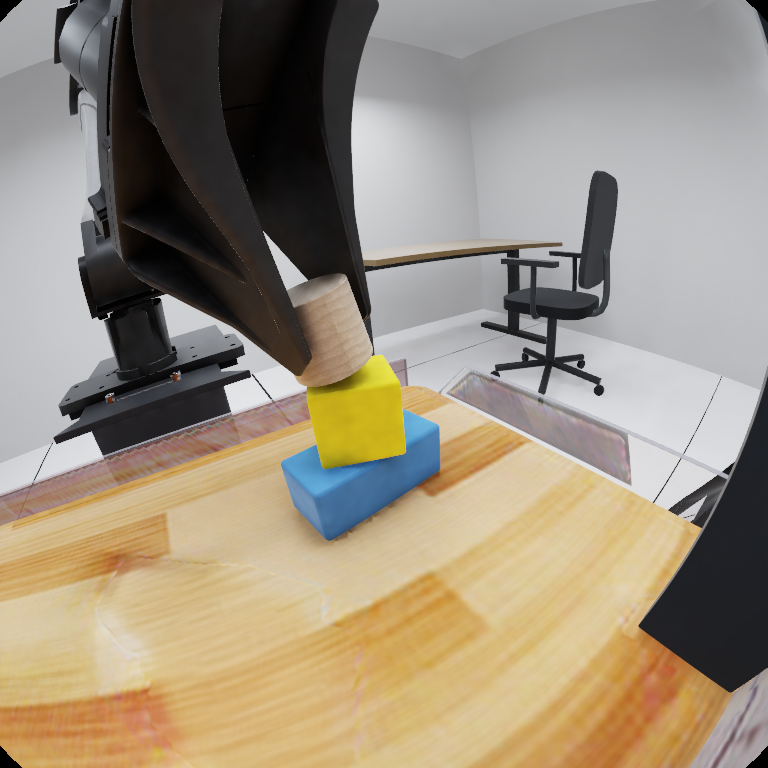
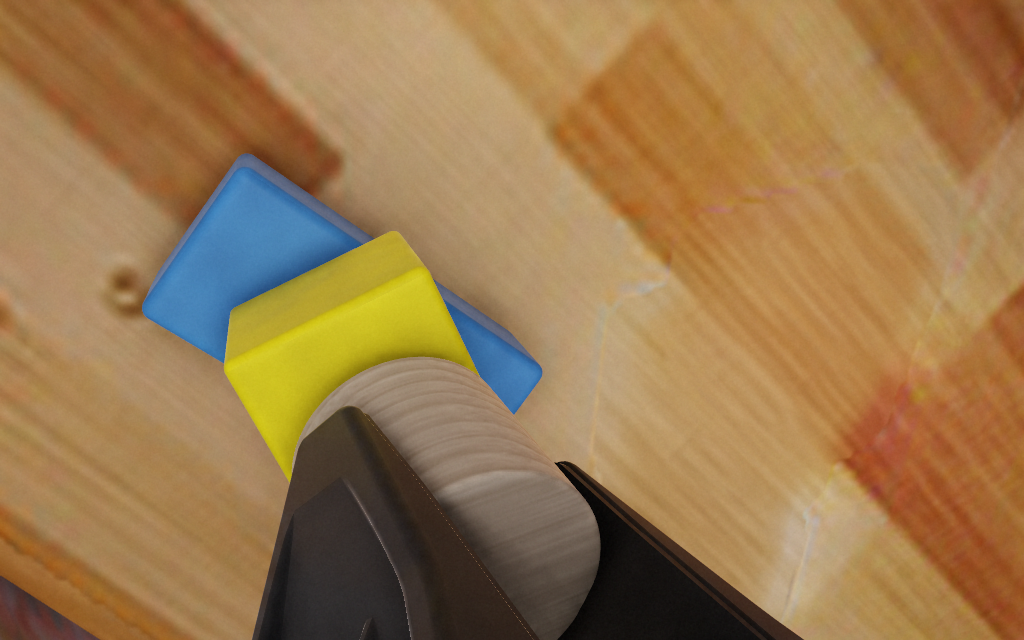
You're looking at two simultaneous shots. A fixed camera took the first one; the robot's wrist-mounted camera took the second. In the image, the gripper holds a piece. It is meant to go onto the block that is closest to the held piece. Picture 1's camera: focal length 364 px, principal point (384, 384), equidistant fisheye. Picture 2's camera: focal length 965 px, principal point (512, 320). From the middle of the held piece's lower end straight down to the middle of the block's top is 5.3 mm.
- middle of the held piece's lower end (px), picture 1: (333, 362)
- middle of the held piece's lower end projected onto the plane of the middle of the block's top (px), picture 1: (336, 375)
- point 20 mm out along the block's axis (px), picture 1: (341, 321)
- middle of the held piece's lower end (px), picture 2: (402, 455)
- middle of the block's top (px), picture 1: (348, 372)
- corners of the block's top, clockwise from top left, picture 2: (218, 367), (426, 264), (520, 458), (331, 557)
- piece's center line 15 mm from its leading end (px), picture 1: (318, 327)

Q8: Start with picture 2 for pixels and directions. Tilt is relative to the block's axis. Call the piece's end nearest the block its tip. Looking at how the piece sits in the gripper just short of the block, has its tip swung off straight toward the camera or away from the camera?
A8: Its tip has swung 12° toward the camera.

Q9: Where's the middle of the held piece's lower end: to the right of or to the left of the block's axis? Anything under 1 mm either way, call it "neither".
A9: right
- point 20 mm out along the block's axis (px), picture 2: (396, 472)
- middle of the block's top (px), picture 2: (377, 415)

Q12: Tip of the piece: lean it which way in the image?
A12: Right

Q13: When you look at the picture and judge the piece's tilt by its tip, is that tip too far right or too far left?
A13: The tip is too far left.
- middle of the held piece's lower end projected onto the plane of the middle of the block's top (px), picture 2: (397, 441)
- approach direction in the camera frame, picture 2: [-0.24, -0.26, 0.93]

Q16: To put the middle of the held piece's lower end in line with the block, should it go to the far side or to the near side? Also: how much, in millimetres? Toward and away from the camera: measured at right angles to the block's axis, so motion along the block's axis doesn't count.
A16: near side, 4.8 mm

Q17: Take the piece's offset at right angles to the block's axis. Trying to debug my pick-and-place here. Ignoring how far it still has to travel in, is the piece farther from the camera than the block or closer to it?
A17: Farther

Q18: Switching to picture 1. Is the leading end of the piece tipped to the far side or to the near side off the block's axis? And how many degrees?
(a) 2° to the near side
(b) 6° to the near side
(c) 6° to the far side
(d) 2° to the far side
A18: c

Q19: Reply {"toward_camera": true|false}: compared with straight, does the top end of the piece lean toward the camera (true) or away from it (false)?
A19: {"toward_camera": true}
